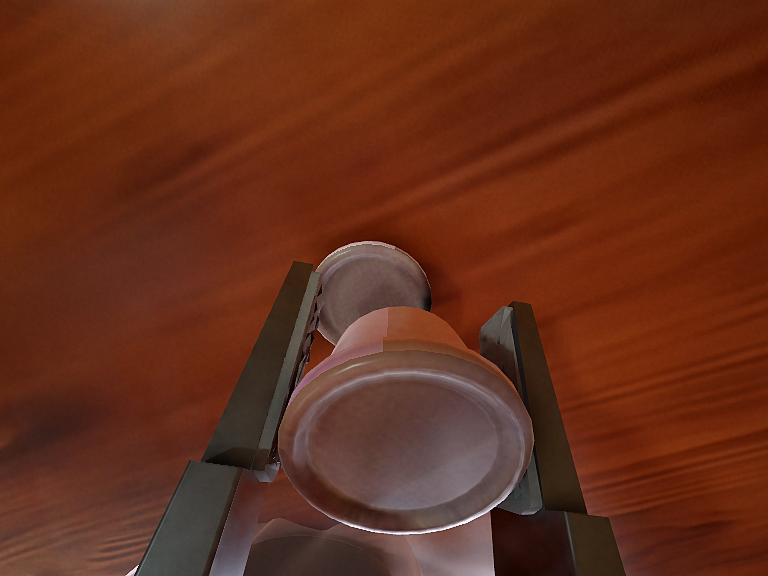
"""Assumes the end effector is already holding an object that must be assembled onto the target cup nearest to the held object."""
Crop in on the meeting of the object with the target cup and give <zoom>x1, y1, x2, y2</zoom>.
<zoom>230, 160, 630, 560</zoom>
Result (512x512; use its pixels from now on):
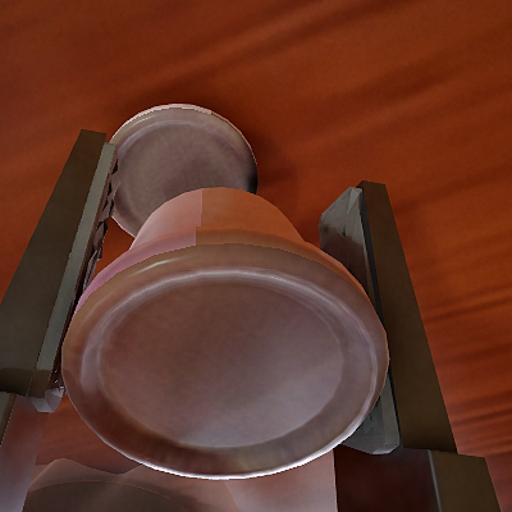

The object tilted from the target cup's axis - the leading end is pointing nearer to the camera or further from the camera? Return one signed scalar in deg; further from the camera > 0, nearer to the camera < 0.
0.2

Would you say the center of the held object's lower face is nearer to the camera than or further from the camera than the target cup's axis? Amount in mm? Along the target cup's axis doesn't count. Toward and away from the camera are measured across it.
Nearer, 1.4 mm

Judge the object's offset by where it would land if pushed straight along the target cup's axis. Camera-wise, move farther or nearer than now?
Farther

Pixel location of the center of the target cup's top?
(178, 186)

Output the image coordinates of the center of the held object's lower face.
(216, 257)

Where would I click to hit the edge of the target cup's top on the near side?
(181, 108)

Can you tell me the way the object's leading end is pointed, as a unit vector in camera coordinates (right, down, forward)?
[0.01, -0.40, 0.92]

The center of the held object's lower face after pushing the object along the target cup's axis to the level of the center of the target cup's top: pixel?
(213, 183)

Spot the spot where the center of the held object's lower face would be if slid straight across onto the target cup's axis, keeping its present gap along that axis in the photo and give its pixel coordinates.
(167, 261)

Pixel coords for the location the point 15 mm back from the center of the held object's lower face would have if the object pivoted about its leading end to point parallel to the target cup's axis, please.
(218, 319)

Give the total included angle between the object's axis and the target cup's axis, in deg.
0.9 degrees
